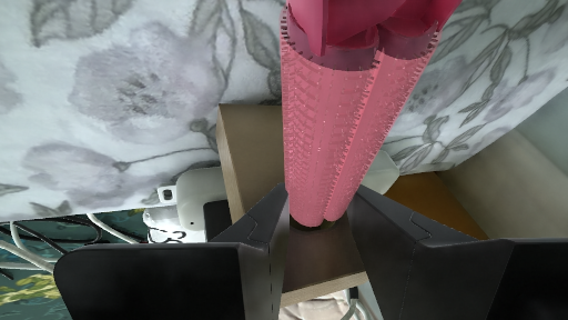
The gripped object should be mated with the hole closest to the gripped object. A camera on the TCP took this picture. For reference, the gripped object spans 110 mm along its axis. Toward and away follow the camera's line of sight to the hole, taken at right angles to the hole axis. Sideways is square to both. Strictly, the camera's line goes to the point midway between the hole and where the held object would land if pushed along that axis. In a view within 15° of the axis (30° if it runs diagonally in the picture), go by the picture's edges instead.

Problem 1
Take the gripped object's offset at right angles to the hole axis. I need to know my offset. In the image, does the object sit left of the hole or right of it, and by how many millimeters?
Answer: Right of it, 1.7 mm
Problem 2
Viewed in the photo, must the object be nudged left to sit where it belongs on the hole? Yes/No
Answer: Yes
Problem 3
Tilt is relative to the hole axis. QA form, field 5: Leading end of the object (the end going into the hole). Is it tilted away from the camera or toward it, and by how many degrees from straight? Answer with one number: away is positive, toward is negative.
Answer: 20°
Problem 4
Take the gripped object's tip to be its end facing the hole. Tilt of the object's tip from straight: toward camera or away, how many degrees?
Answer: Away, 20°
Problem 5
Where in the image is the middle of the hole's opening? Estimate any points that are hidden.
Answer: [307, 205]
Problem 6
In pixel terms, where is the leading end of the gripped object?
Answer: [315, 198]
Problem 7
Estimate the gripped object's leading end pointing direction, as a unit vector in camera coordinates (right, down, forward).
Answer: [0.02, 0.50, 0.86]
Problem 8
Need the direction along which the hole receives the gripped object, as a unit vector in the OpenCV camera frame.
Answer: [-0.26, 0.67, 0.70]
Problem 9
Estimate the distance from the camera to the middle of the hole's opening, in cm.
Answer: 12.3 cm
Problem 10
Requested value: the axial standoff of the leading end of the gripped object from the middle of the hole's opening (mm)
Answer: 6.0
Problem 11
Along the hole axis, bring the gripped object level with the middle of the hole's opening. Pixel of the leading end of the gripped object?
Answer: [311, 206]
